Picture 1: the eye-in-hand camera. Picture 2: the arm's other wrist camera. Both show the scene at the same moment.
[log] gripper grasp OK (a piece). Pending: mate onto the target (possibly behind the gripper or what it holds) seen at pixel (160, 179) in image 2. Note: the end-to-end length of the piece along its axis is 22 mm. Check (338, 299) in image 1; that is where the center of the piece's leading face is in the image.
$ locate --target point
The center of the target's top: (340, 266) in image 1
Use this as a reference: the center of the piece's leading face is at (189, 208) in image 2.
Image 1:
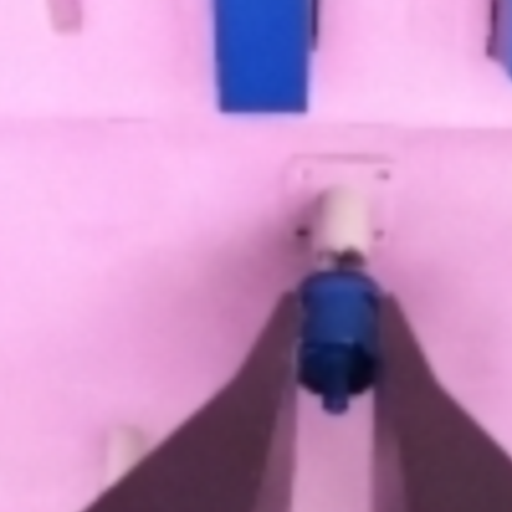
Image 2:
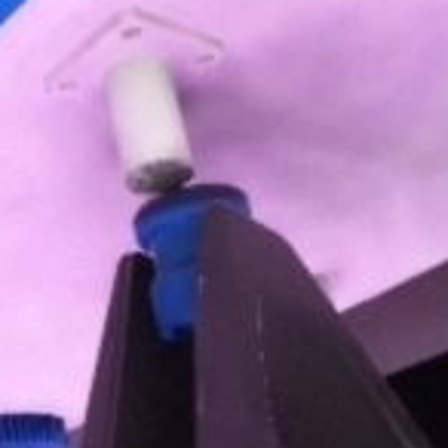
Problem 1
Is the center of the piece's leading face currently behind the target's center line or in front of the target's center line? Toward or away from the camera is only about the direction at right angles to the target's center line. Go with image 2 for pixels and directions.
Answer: Behind

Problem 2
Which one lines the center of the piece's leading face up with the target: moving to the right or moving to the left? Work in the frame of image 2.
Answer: Left

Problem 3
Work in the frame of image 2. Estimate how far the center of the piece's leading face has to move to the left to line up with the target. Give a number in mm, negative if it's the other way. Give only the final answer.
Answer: +3
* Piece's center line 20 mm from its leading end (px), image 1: (335, 398)
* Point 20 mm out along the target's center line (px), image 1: (338, 362)
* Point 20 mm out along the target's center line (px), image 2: (197, 340)
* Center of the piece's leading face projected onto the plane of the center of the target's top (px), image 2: (184, 185)
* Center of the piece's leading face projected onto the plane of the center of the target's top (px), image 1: (339, 285)
